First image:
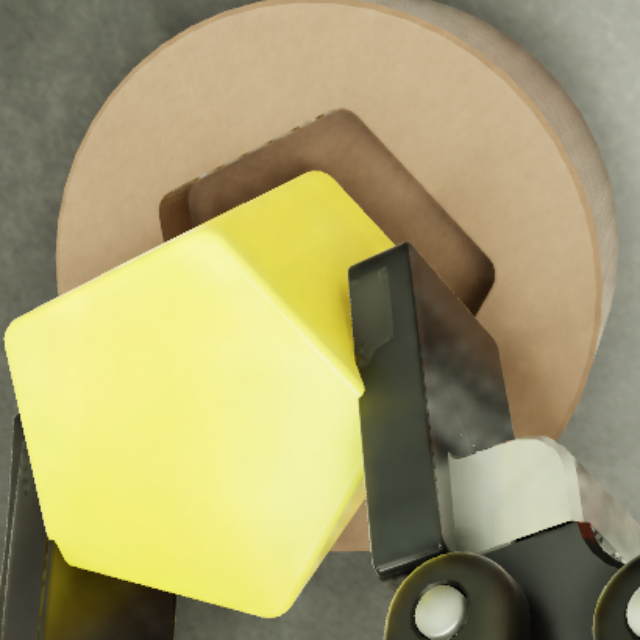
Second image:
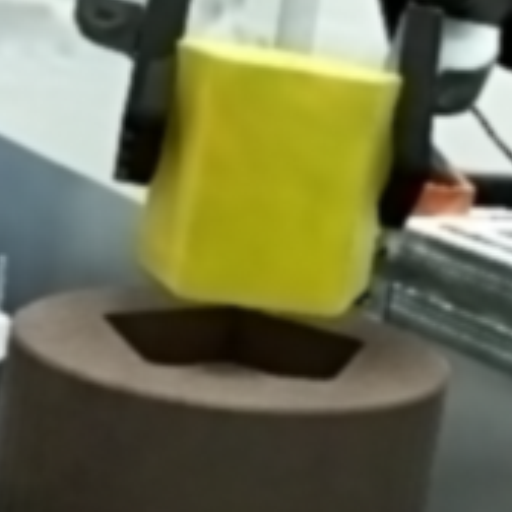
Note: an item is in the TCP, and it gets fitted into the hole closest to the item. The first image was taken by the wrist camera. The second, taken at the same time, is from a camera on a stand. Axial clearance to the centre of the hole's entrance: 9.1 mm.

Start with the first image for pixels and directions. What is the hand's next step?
Shift the item 4 mm up in the image. Then push it straight in.
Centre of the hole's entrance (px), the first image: (315,290)
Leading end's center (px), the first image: (297,336)
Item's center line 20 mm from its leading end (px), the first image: (245,381)
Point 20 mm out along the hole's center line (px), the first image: (270,326)
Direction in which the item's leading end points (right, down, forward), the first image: [0.25, -0.29, 0.92]
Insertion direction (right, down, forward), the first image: [0.24, -0.28, 0.93]
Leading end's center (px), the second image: (255,284)
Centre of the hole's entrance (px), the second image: (238,339)
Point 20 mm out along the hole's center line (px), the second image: (255,225)
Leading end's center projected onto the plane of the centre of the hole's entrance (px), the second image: (247,335)
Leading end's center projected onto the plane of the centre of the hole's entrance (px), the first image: (316,319)
